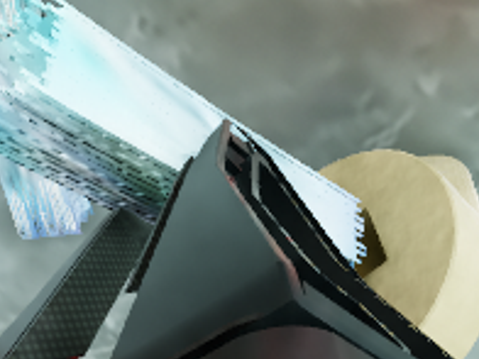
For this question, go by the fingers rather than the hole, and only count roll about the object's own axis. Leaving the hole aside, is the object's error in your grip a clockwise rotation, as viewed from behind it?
Yes
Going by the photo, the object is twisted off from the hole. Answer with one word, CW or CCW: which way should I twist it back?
CCW
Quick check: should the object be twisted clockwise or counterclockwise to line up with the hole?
counterclockwise
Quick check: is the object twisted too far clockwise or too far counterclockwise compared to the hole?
clockwise
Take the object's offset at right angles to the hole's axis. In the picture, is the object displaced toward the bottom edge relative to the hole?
No
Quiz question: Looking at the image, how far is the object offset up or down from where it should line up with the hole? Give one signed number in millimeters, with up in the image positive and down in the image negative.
+1.8 mm
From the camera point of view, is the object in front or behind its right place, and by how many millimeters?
Behind, 4.4 mm
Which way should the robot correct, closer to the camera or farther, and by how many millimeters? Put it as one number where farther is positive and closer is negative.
-4.4 mm
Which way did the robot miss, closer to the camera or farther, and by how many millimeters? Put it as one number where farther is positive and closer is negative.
+4.4 mm
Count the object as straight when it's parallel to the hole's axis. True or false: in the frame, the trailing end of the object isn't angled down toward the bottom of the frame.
False
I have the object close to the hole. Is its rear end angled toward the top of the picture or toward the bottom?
Bottom
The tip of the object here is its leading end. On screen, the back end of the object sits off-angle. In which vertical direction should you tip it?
Up
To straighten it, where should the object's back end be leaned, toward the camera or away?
It should be leaned away from the camera.
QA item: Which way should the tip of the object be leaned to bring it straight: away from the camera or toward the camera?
The tip should be leaned 13.4° toward the camera.
